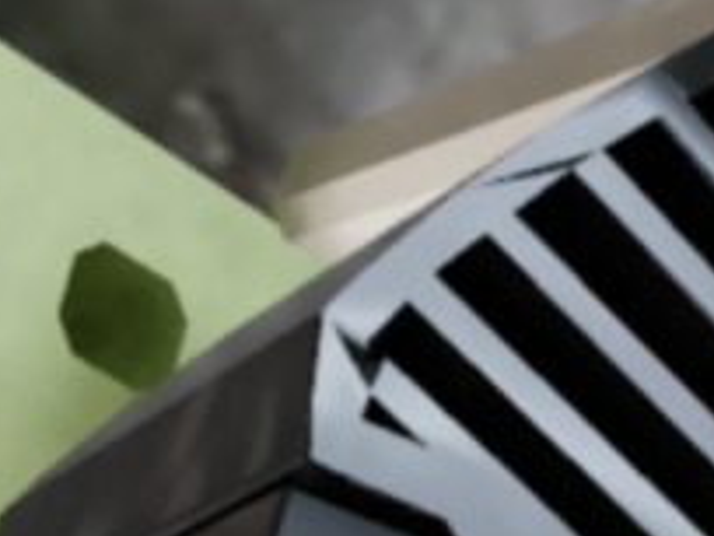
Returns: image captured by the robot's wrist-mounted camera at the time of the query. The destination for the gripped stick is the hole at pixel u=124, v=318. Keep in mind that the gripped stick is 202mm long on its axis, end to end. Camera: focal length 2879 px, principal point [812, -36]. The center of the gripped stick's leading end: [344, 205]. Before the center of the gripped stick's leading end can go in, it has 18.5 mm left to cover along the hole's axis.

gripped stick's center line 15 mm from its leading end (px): [423, 177]
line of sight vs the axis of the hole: 43°
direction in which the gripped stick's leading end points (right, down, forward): [-0.50, 0.20, 0.85]
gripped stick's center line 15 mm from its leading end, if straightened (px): [497, 153]
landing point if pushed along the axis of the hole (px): [171, 265]
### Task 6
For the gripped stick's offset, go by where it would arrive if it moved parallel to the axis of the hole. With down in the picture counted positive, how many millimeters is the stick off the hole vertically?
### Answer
-2.7 mm
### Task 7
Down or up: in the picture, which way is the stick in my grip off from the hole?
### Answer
up
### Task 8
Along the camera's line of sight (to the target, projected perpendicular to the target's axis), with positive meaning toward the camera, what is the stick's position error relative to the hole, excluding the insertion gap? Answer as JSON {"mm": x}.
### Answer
{"mm": -6.2}
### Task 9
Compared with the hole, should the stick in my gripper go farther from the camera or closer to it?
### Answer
It should go closer to the camera.
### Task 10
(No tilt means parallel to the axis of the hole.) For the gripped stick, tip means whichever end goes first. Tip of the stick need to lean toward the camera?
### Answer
Yes
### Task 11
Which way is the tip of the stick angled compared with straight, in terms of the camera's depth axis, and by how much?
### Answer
Away from the camera, 26°
